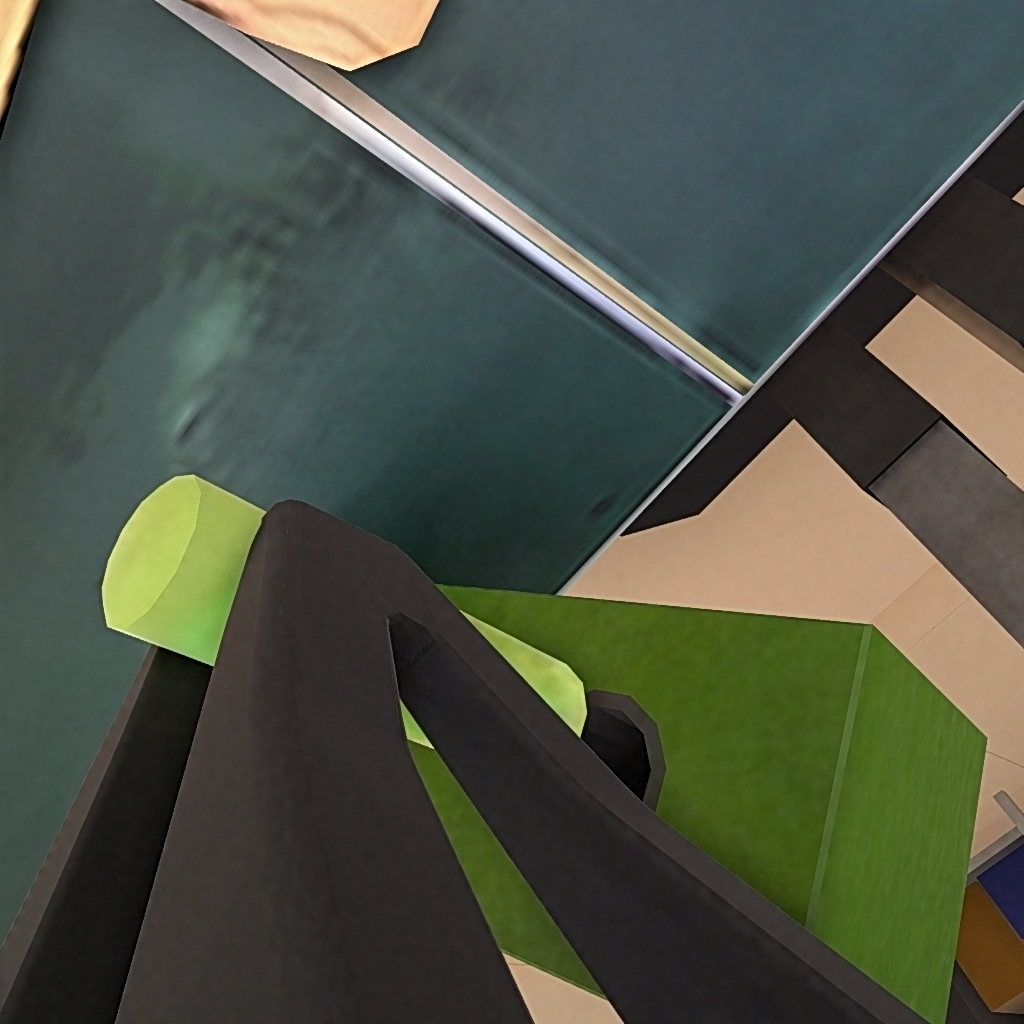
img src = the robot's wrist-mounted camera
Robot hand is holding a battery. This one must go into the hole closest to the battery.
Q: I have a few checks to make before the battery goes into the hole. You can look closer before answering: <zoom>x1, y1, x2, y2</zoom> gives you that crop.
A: <zoom>420, 610, 750, 940</zoom>
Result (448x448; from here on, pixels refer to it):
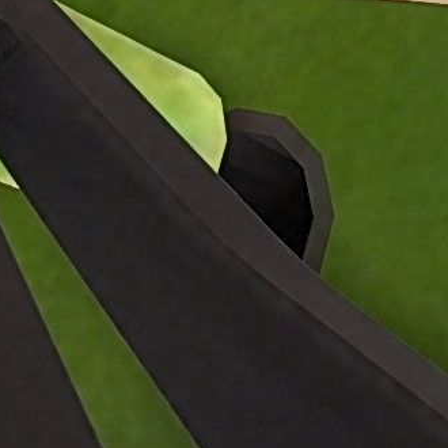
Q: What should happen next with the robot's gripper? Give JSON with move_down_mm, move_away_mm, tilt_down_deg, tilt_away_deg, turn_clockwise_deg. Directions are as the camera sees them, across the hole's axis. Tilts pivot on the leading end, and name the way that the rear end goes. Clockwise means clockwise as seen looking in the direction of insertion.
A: {"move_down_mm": 3.2, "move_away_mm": -0.1, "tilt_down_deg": -1, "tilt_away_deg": -5, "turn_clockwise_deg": 0}
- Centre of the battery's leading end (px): (168, 153)
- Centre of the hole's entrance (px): (229, 223)
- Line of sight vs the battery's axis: 45°
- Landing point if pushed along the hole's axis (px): (242, 188)
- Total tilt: 5°
